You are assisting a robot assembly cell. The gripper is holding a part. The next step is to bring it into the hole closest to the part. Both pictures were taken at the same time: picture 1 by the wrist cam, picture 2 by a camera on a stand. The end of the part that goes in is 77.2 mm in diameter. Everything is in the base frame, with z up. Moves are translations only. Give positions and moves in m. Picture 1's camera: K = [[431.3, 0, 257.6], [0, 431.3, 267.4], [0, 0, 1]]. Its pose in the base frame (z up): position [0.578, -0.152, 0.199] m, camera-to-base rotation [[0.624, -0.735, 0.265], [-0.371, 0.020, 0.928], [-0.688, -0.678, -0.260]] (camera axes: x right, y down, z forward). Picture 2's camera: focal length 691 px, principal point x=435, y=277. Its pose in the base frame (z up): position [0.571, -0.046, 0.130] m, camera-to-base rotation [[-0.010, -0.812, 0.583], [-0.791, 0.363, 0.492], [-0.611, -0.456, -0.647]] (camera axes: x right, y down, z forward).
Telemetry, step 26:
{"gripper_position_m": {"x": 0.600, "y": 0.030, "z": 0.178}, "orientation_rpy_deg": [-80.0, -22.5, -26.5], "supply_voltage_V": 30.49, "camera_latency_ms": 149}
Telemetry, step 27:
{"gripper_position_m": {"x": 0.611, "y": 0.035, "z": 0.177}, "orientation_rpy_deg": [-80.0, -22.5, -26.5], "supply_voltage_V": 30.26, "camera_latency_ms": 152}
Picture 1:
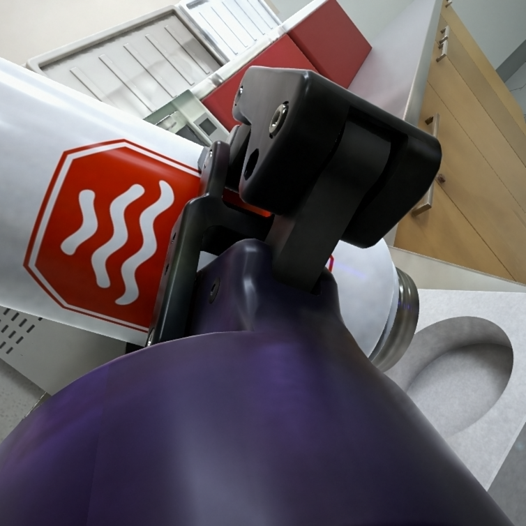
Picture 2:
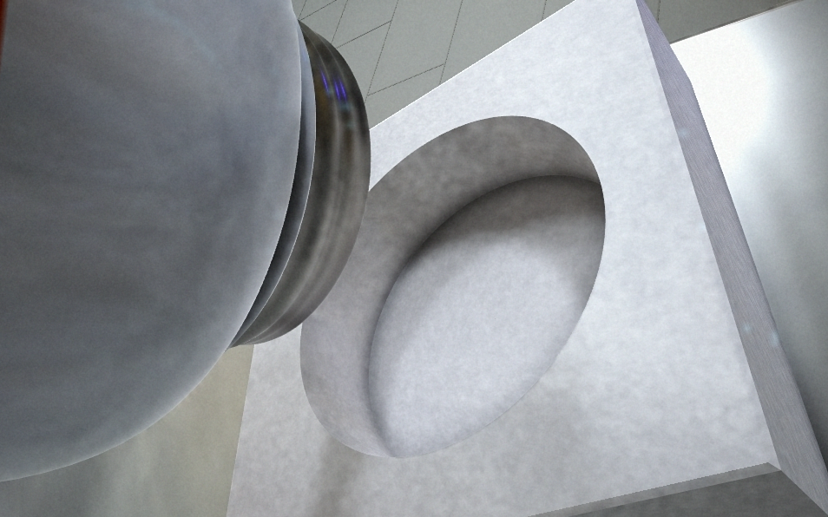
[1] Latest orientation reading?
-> [-80.0, -22.5, -26.5]
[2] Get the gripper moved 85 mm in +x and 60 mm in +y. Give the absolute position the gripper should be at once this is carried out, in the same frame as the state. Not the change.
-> {"x": 0.696, "y": 0.095, "z": 0.177}
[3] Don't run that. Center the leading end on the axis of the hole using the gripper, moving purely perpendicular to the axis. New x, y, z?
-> {"x": 0.610, "y": 0.025, "z": 0.177}
